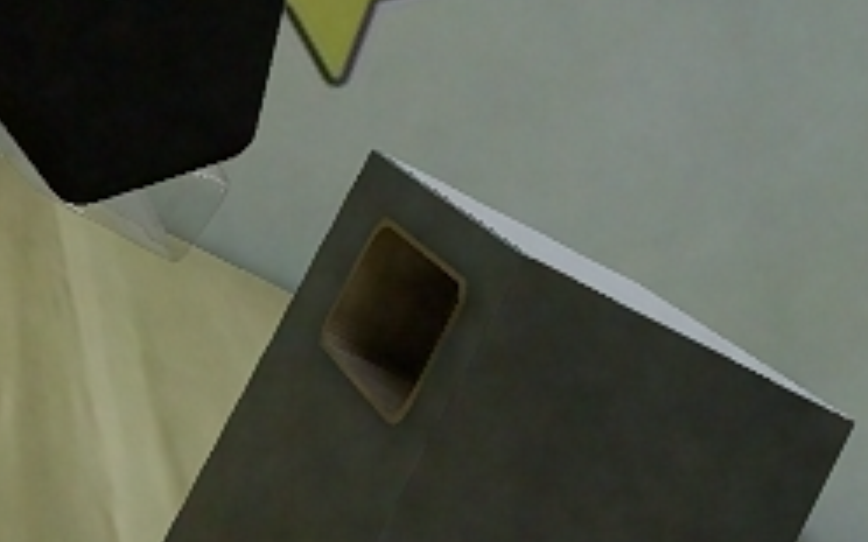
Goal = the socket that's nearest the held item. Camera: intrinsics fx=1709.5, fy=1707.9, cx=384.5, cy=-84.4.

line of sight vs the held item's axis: 66 degrees
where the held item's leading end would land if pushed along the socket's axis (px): (401, 291)
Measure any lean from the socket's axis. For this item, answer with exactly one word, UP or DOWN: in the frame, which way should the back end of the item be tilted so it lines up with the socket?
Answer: DOWN
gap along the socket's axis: 21 mm
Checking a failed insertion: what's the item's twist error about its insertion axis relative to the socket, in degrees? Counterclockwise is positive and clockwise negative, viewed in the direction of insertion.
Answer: -8°
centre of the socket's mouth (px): (388, 314)
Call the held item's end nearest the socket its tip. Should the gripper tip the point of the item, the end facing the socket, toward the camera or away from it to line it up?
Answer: Toward the camera
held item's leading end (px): (180, 183)
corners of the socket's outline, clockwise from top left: (382, 220), (466, 288), (396, 422), (321, 336)
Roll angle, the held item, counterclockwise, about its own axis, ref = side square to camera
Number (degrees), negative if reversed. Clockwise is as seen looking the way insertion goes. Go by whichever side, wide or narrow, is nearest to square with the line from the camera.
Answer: -14
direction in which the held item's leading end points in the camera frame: [0.75, 0.51, 0.42]
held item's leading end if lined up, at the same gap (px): (167, 207)
